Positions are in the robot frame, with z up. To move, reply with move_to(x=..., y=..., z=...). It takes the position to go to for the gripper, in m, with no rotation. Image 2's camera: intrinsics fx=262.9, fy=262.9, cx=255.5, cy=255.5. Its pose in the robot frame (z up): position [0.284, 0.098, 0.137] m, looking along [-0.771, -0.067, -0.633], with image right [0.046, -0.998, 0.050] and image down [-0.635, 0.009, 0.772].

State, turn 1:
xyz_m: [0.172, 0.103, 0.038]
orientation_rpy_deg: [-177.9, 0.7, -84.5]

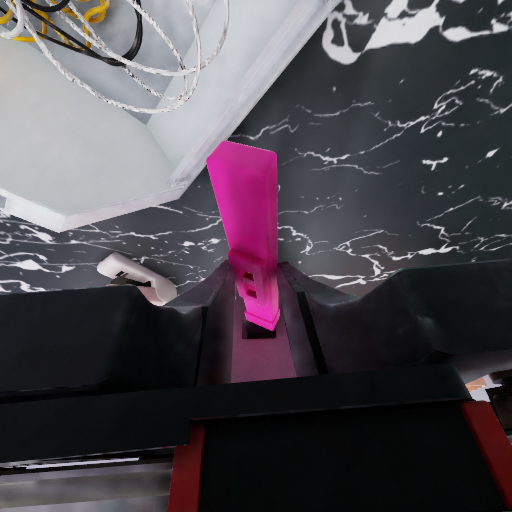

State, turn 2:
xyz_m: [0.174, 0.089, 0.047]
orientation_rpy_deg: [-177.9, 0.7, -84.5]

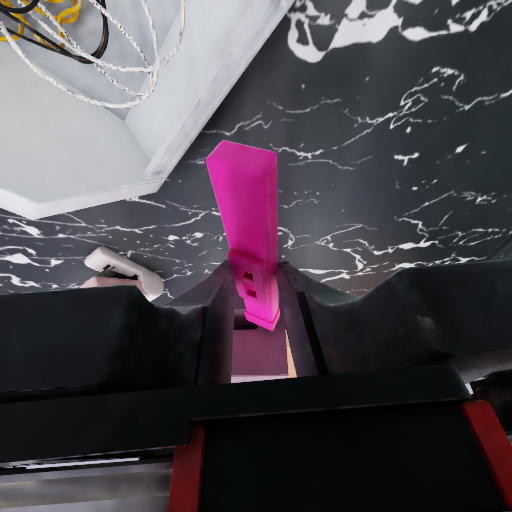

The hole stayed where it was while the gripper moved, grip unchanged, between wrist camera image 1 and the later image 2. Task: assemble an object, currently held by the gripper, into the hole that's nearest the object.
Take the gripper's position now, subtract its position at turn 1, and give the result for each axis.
[0.002, -0.014, 0.009]
